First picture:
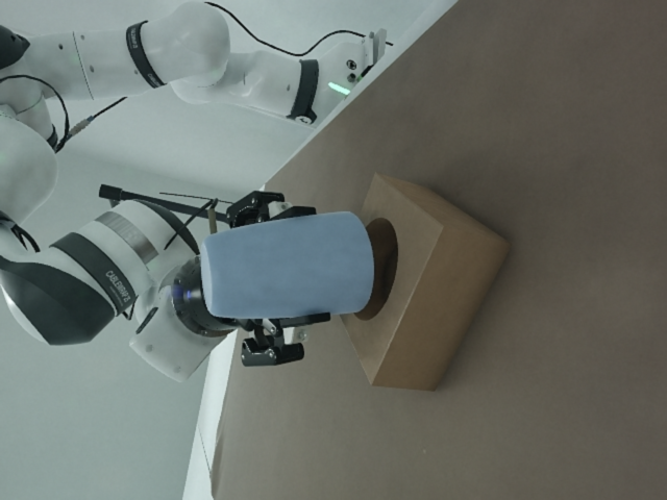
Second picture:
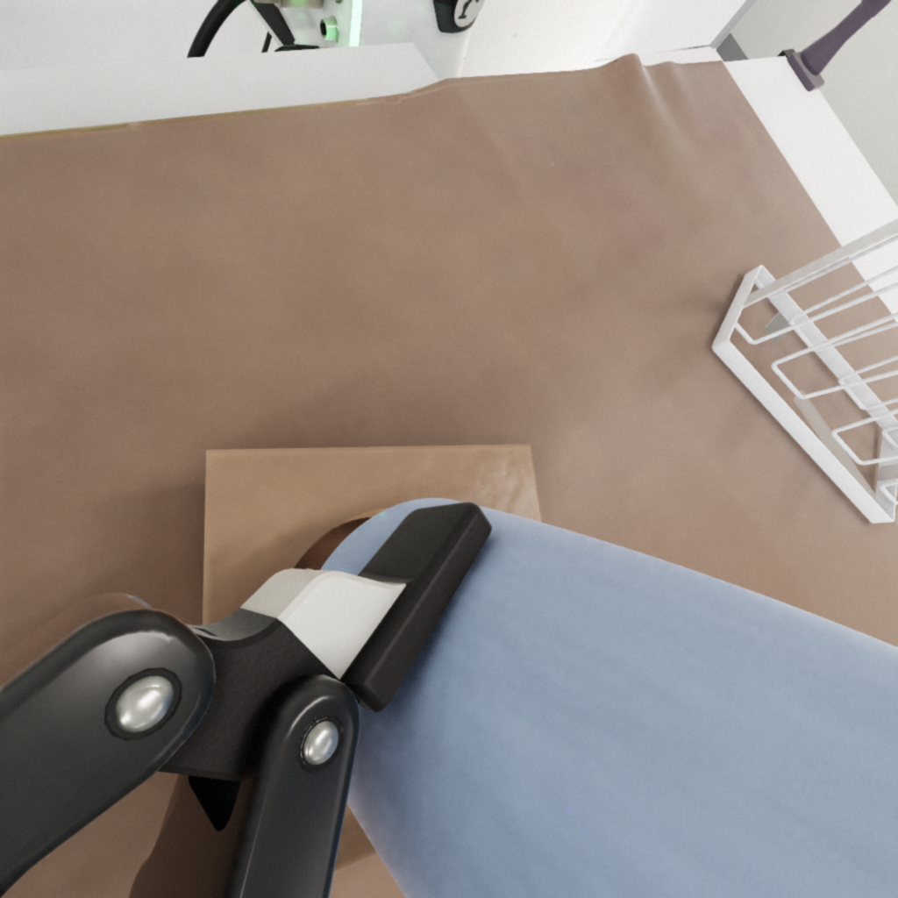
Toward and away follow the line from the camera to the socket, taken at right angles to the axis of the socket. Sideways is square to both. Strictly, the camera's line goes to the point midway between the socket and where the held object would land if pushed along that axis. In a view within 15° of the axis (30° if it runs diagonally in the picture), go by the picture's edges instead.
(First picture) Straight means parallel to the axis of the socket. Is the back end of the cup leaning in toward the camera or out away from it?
toward
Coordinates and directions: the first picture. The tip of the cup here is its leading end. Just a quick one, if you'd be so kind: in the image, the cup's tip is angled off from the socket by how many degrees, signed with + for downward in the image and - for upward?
-16°
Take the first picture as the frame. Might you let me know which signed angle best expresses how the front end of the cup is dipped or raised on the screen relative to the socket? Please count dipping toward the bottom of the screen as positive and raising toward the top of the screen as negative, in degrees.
-16°
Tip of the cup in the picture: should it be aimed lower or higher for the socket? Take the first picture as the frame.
lower
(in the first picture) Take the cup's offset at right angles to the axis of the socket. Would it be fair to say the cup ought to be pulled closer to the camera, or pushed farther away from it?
pushed
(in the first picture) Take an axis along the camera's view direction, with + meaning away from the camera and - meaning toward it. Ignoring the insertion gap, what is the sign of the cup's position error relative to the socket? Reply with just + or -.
-
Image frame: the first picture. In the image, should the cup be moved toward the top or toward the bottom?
Bottom
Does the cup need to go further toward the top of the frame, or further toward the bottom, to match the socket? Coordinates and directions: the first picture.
Further toward the bottom
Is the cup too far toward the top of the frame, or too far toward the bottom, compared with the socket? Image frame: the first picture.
Too far toward the top
